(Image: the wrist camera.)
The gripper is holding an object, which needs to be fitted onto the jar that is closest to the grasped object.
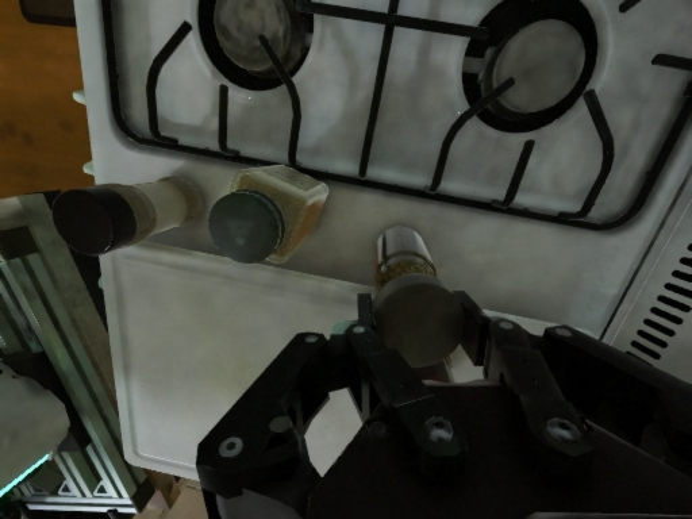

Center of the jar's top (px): [406, 287]
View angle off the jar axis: 25°
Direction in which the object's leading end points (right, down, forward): [0.01, -0.28, 0.96]
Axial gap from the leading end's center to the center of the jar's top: 44.0 mm
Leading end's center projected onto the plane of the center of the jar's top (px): [406, 280]
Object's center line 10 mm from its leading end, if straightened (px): [415, 324]
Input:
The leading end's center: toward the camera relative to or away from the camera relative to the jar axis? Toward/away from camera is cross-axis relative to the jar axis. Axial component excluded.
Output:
Toward
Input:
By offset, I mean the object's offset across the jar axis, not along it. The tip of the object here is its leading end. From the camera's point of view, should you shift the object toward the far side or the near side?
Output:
The far side
